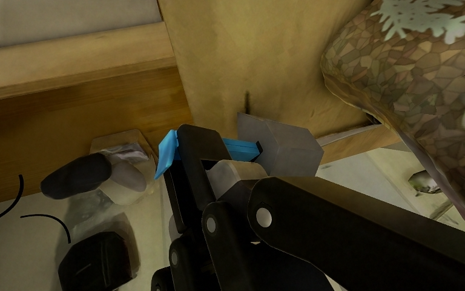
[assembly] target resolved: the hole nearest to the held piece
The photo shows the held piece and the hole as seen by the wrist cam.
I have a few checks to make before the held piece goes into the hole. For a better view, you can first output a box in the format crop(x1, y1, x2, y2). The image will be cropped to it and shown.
crop(190, 90, 290, 190)
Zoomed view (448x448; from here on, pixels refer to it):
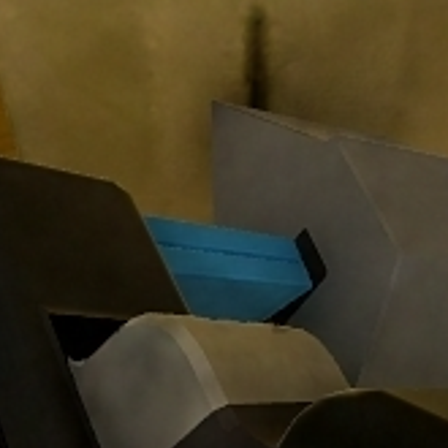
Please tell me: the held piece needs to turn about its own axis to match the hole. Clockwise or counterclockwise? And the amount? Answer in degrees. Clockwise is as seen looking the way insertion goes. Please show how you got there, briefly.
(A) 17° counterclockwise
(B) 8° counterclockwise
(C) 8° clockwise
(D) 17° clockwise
Across its leading end, its midline runs from (262, 260) to (282, 310)
Matched to the hole, that would run from (259, 262) to (285, 308)
So it's rolled about 8° clockwise
Final answer: B
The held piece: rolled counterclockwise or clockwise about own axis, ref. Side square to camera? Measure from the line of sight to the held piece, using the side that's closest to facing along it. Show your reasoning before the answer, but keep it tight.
Across its leading end, its midline runs from (262, 260) to (282, 310)
Square to the camera, that would run from (274, 256) to (269, 313)
So it's rolled about 34° counterclockwise
Final answer: counterclockwise
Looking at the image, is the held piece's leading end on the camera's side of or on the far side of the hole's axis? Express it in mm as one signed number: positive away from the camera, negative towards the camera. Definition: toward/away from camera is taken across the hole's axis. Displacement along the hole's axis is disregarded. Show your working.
Leading end at (272, 285), hole at (291, 280)
Gap along the axis ≈ 3.2 mm
Pushed straight in, it lands at (290, 286)
Its miss has a component of 0.5 px away from the camera
Scale that way ≈ 4.31 px/mm
Offset = 0.5 / 4.31 = 0.1 mm
Final answer: +0.1
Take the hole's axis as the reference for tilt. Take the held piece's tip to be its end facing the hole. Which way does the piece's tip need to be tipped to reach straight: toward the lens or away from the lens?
Toward the lens, by 13°.
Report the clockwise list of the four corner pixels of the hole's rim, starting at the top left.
(305, 225), (328, 273), (277, 332), (257, 286)
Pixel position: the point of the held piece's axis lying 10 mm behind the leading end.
(224, 280)
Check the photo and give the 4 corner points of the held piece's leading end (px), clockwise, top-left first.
(232, 283), (294, 236), (316, 287), (250, 331)
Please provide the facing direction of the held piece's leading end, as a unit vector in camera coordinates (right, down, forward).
[0.71, 0.09, 0.70]
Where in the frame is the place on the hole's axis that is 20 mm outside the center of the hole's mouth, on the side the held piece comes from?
(171, 269)
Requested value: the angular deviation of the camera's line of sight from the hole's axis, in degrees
52
